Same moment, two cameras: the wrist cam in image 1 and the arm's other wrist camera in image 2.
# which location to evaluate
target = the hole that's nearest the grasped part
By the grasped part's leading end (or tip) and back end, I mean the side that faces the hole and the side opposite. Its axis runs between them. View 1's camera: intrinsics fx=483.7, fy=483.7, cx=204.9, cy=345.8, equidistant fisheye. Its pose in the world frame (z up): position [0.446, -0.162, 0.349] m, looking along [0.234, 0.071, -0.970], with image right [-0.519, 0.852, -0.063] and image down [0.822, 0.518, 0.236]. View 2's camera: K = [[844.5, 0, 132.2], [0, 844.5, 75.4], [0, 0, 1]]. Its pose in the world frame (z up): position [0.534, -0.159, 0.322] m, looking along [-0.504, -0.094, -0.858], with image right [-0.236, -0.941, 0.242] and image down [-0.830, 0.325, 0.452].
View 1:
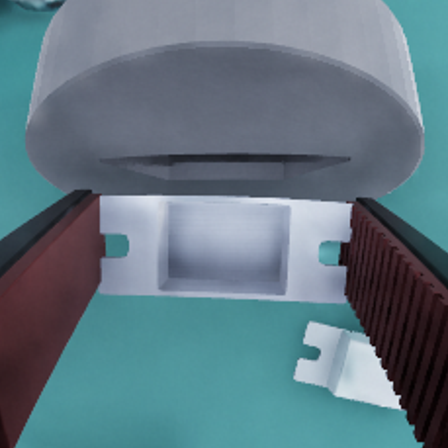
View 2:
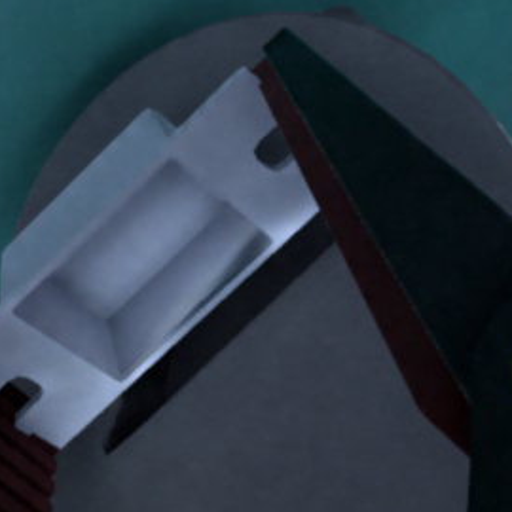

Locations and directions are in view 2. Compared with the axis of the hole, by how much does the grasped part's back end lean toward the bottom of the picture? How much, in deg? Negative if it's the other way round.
-15

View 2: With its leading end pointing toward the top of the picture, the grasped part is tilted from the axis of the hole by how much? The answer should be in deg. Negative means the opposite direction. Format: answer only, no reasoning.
-15

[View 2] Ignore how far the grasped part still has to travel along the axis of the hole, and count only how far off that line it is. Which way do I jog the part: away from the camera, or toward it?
away

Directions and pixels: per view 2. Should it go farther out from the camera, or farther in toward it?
Farther out from the camera, 1.4 mm.

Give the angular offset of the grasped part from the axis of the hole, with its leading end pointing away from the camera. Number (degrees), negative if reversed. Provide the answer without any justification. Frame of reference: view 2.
-21
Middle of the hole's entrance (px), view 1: (224, 167)
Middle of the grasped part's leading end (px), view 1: (225, 194)
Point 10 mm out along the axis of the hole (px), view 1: (224, 203)
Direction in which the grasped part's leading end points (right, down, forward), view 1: [0.02, -0.93, -0.37]
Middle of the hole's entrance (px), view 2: (215, 291)
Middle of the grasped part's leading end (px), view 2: (192, 290)
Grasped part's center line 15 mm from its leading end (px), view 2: (122, 236)
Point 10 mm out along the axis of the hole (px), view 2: (181, 278)
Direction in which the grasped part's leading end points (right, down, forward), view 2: [0.70, 0.62, 0.36]
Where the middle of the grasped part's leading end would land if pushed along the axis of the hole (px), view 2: (220, 301)
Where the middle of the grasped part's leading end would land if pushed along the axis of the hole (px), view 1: (225, 164)

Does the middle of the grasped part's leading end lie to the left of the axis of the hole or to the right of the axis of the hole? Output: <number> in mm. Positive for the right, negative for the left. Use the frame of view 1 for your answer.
+0.1

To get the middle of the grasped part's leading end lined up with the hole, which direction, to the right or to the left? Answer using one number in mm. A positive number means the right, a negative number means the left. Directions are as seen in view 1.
-0.1

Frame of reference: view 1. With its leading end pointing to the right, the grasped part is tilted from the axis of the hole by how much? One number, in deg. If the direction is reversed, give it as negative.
+1
